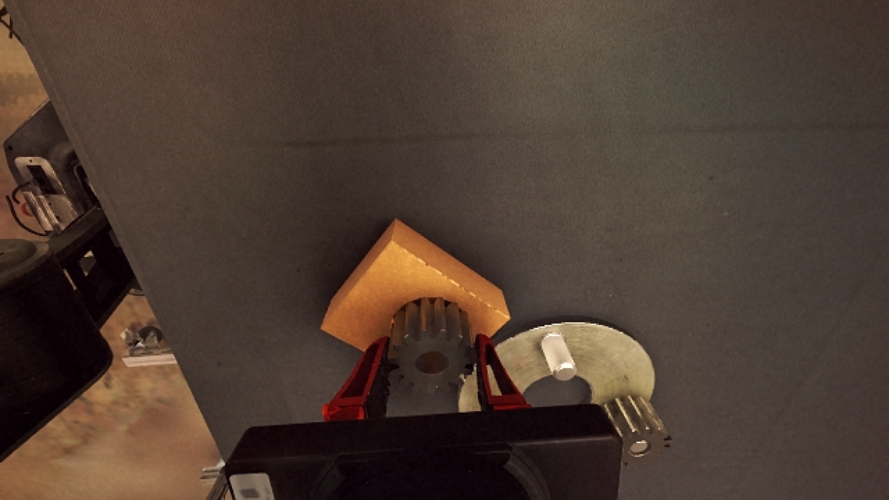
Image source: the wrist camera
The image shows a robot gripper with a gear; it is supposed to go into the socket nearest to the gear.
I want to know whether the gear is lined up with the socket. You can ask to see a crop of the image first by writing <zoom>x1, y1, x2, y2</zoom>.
<zoom>350, 250, 500, 400</zoom>
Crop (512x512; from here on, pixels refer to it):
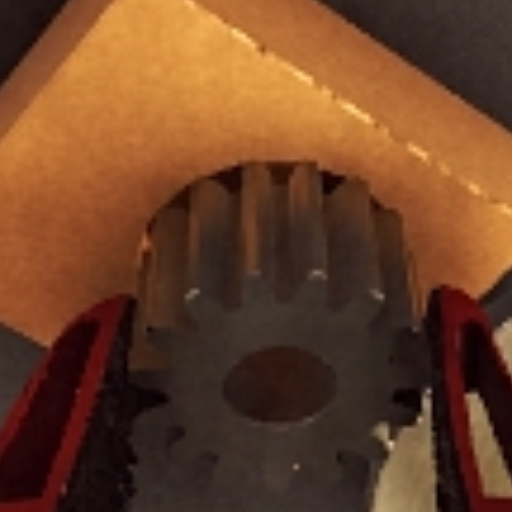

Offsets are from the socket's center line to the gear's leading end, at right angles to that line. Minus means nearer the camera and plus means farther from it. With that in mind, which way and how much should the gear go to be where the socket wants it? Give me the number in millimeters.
+3.1 mm
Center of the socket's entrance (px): (272, 272)
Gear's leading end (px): (277, 265)
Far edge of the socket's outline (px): (273, 373)
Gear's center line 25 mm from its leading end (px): (281, 386)
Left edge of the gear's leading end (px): (140, 269)
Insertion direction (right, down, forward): [-0.04, -0.47, 0.88]
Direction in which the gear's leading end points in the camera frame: [-0.05, -0.49, 0.87]
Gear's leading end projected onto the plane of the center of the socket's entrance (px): (277, 257)
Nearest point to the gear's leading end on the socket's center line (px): (272, 281)
